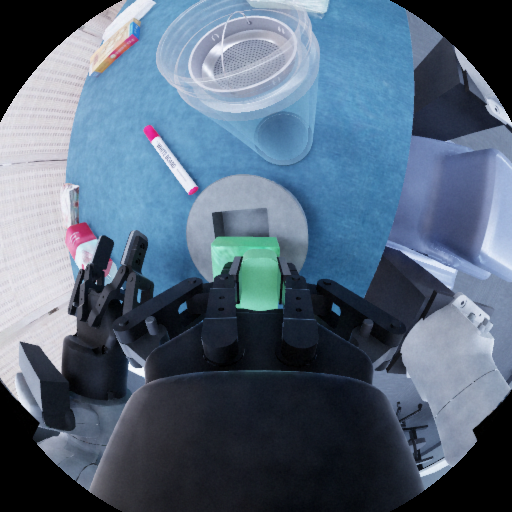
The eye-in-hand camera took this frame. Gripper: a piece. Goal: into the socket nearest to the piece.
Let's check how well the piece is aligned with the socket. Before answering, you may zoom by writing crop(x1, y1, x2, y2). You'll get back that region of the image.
crop(160, 140, 340, 320)
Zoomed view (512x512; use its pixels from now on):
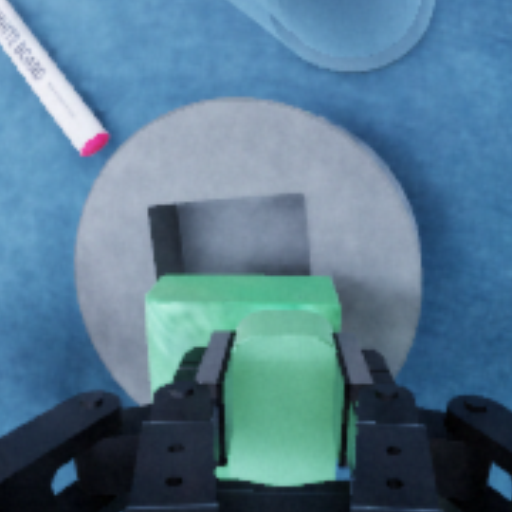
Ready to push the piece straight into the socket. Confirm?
No. Tilt the piece's tail end 12.8° left, pivoting on its leading end. Roll it 5.5° counterclockwise, as seen from its tail end. Shift the piece 9 mm left and 24 mm toward the top of the picture. Then slide it straight in.
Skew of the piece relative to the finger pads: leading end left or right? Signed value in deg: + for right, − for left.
0.3
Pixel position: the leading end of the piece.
x=246, y=361
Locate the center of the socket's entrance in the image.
x=231, y=286
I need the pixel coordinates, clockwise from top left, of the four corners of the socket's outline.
x=146, y=206, x=304, y=192, x=318, y=369, x=169, y=368
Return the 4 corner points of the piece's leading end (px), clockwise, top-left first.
x=161, y=274, x=331, y=275, x=325, y=439, x=171, y=436
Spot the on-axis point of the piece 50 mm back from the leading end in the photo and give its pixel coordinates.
x=235, y=425
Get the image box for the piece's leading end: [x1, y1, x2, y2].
[161, 274, 331, 439]
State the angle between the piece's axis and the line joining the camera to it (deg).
21.8°
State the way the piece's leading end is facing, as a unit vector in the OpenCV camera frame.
[0.02, -0.31, 0.95]
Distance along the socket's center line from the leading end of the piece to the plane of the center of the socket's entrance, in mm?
Unclear from this far: about 0 to 19 mm. A closer look would help.
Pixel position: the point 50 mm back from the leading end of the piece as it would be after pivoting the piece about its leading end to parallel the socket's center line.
x=197, y=421
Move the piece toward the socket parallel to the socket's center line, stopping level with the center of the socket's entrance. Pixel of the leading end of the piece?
x=255, y=350
